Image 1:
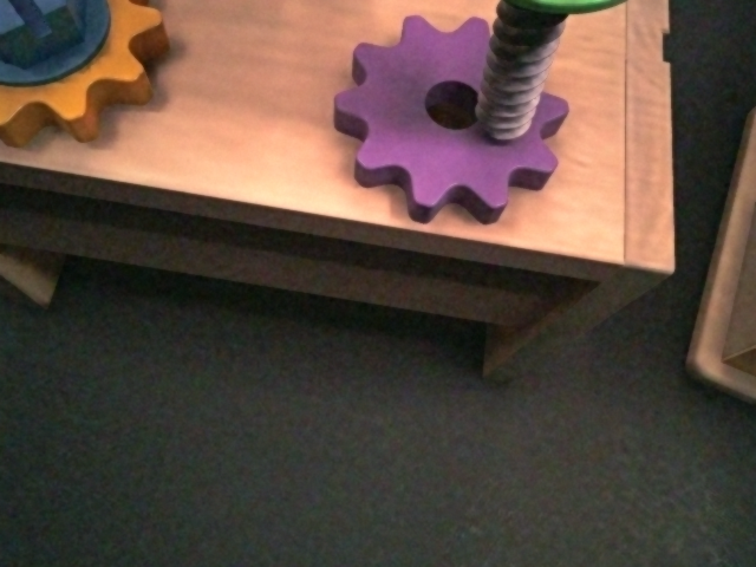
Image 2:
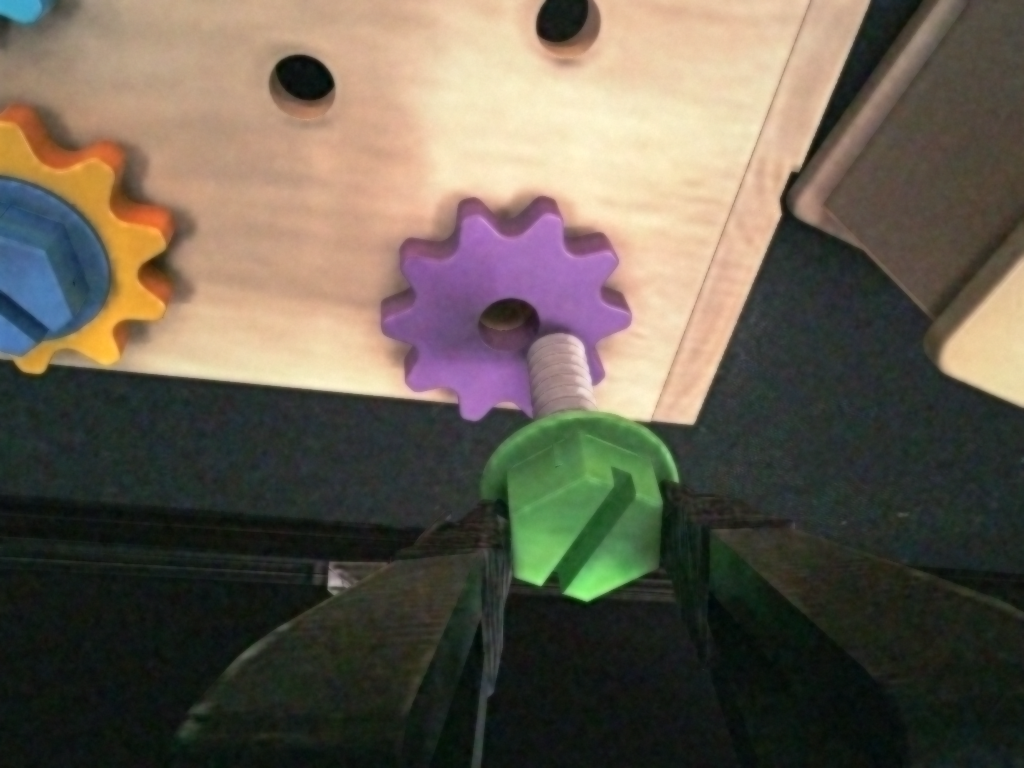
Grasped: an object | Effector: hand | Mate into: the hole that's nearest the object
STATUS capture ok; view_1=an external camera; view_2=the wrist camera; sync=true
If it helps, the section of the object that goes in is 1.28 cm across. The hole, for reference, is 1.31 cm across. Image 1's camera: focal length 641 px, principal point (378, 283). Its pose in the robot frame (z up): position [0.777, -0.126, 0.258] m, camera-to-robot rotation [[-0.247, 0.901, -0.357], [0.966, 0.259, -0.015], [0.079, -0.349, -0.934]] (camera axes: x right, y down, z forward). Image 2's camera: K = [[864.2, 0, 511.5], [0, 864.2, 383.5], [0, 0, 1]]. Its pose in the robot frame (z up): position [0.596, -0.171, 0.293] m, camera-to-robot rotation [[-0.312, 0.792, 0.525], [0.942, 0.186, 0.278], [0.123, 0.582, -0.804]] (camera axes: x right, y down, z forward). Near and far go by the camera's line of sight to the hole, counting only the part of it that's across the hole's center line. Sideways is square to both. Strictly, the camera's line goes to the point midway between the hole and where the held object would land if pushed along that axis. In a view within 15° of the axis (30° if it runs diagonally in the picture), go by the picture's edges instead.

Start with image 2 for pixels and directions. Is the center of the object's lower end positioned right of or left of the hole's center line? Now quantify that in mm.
right, 8.9 mm
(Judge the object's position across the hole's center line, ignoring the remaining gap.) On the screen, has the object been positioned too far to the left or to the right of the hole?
It has been positioned too far to the right.
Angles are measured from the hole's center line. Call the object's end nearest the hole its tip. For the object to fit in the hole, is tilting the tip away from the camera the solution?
No
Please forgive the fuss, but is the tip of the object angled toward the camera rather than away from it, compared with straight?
No
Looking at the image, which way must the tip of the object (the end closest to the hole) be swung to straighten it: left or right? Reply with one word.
left
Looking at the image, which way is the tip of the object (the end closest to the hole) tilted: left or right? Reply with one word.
right
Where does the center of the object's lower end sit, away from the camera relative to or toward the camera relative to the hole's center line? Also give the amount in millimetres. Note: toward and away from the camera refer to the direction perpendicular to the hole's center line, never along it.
away, 8.3 mm
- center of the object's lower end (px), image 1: (505, 120)
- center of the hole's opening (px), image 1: (453, 104)
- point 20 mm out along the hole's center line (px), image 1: (472, 42)
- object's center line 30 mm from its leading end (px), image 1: (535, 15)
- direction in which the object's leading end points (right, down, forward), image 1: [0.00, 0.39, 0.92]
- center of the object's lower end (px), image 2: (558, 351)
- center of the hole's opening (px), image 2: (508, 325)
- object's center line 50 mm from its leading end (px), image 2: (584, 504)
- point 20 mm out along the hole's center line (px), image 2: (521, 379)
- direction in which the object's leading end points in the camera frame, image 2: [-0.04, -0.55, 0.84]
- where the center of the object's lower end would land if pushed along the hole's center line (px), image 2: (556, 345)
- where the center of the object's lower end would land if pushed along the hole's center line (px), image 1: (502, 126)
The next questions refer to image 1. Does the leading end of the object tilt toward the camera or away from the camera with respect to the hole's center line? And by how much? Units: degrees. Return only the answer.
toward, 1°
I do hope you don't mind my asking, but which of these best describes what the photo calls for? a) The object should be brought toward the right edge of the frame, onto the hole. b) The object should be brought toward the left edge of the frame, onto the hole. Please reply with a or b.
b
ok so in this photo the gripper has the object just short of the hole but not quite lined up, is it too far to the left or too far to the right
too far to the right
